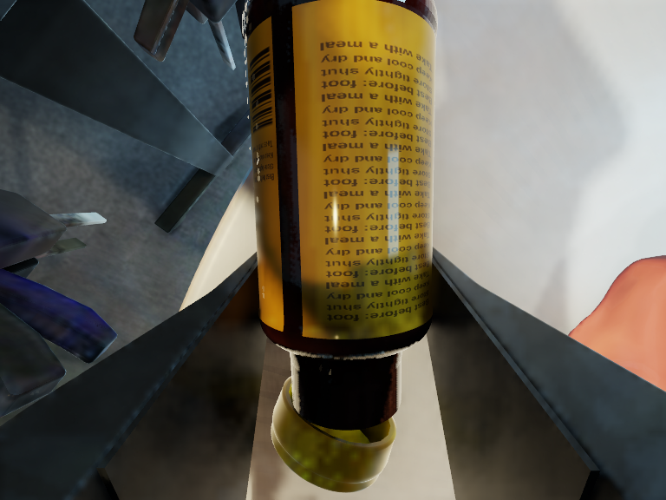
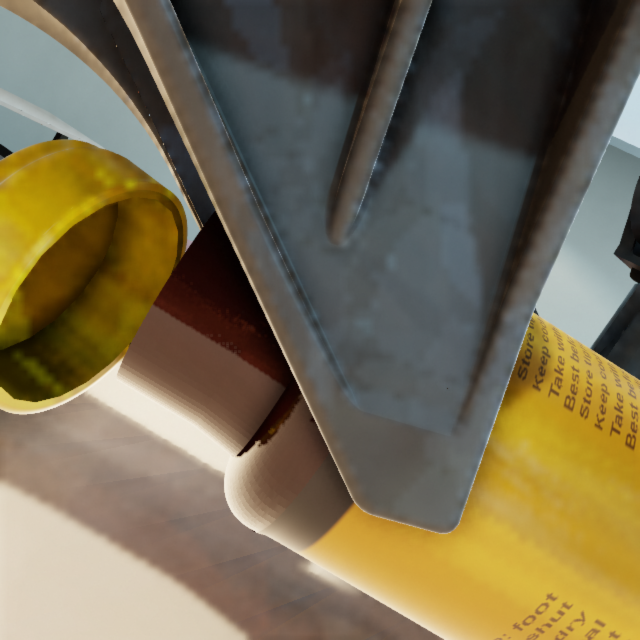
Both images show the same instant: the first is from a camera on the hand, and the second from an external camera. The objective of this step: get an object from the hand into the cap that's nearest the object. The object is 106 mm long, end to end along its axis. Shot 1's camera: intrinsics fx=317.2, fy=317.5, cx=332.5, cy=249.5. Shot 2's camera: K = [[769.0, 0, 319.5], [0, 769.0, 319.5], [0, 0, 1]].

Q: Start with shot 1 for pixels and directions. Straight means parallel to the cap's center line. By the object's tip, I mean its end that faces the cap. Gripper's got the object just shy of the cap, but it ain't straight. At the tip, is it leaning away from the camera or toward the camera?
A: Away

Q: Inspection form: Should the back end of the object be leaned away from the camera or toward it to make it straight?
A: The back end should be leaned 8° away from the camera.

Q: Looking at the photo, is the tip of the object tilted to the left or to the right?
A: To the right.

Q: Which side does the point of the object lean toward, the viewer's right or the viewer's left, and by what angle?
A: The viewer's right, 19°

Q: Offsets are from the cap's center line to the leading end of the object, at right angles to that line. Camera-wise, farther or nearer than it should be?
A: Nearer

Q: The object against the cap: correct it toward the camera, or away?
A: away
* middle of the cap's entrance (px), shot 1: (339, 404)
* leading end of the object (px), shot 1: (346, 393)
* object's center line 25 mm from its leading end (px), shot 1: (344, 314)
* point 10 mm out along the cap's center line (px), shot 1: (349, 376)
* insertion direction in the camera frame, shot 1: [-0.33, 0.94, 0.06]
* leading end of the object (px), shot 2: (178, 284)
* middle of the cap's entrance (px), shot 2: (95, 303)
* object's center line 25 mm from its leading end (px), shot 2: (322, 372)
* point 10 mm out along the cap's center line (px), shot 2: (144, 340)
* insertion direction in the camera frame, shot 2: [-0.80, -0.54, 0.27]
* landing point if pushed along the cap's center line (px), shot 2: (135, 253)
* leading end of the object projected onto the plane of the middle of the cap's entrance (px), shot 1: (336, 419)

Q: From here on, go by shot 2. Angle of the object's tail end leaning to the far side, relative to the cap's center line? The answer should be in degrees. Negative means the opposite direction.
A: +20

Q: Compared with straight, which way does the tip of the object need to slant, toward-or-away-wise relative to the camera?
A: Away from the camera
